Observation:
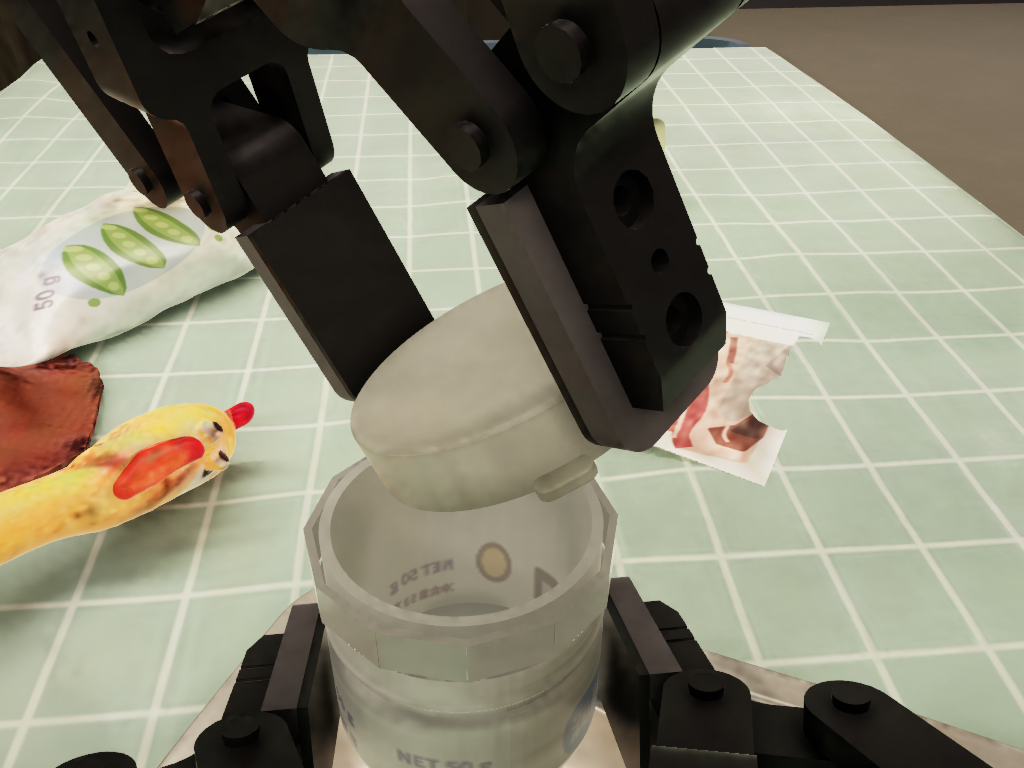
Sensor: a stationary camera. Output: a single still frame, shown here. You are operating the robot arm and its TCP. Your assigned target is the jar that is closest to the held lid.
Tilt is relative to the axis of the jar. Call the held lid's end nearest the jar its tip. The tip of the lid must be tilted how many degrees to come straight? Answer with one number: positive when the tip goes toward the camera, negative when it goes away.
-7.5°
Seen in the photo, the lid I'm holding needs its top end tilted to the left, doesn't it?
No
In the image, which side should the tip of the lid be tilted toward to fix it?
Left
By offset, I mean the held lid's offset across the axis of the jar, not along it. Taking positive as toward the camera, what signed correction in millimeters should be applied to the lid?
+10.2 mm
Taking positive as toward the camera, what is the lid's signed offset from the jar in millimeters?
-10.2 mm
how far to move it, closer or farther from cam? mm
closer, 10.2 mm
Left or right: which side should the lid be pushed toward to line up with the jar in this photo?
left
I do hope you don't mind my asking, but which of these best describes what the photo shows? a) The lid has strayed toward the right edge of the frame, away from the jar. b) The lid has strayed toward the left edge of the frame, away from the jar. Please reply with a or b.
a
